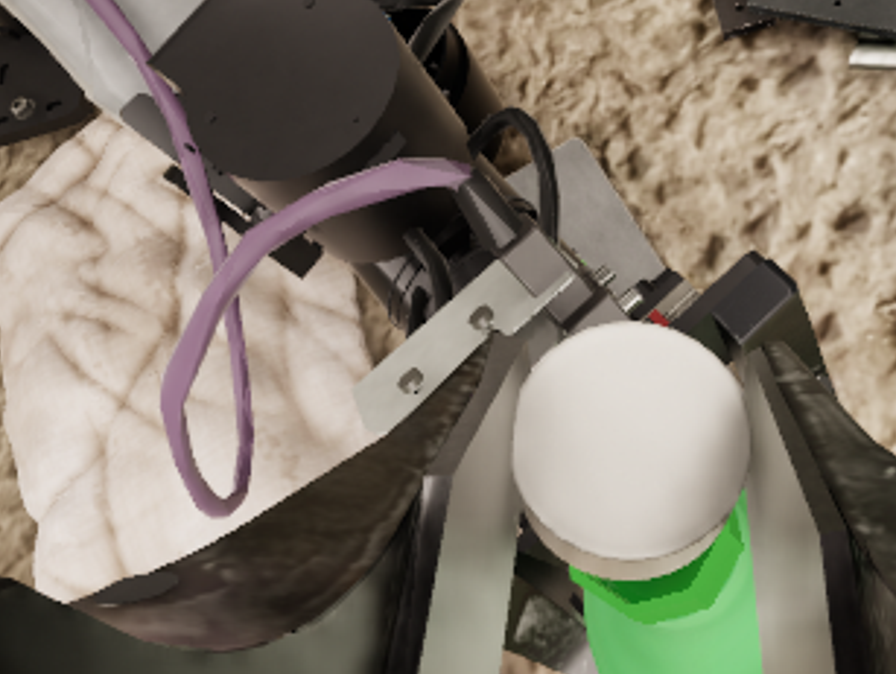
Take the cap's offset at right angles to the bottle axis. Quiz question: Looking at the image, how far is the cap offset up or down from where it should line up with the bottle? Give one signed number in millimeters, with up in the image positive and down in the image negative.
+6.0 mm
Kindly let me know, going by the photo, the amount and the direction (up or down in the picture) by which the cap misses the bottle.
Up, 6.0 mm
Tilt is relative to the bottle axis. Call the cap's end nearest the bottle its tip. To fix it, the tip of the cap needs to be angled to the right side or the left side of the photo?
It needs to be angled to the right side.
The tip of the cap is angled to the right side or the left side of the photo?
It is angled to the left side.
